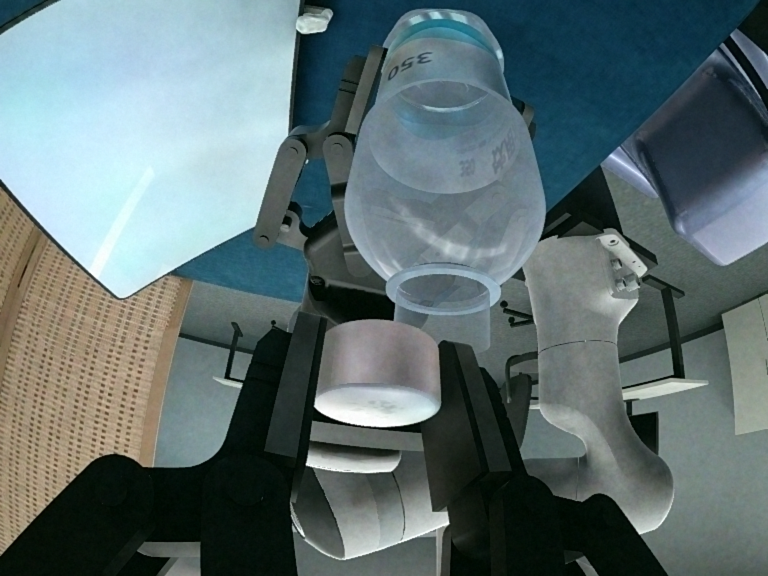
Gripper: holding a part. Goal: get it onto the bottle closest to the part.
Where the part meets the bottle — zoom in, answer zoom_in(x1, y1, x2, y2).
zoom_in(210, 110, 620, 520)
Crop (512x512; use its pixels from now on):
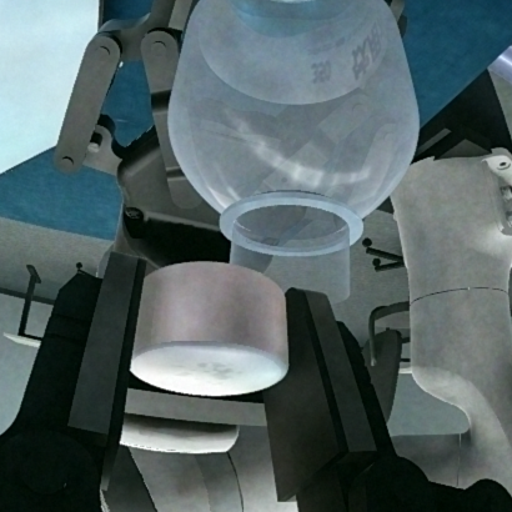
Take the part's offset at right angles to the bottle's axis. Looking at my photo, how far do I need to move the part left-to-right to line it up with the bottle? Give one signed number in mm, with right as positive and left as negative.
+16 mm
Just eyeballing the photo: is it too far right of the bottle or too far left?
It's too far left.
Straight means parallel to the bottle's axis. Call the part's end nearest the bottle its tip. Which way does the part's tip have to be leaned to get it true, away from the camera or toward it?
Toward
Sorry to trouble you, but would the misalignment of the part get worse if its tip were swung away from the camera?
Yes
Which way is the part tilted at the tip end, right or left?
Left
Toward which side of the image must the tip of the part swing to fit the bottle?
Right
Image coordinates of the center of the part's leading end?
[209, 303]
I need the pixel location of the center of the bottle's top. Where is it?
[291, 231]
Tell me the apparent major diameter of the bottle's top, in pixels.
144
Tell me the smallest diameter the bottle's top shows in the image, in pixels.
59
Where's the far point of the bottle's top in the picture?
[284, 256]
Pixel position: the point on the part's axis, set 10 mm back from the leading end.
[207, 349]
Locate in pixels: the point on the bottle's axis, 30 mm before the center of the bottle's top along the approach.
[282, 374]
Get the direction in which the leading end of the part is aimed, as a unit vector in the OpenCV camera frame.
[0.04, -0.77, 0.64]
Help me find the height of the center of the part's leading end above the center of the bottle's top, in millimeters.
17
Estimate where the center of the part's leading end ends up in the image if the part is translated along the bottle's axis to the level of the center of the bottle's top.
[218, 225]
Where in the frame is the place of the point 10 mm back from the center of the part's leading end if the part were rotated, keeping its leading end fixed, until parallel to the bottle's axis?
[204, 352]
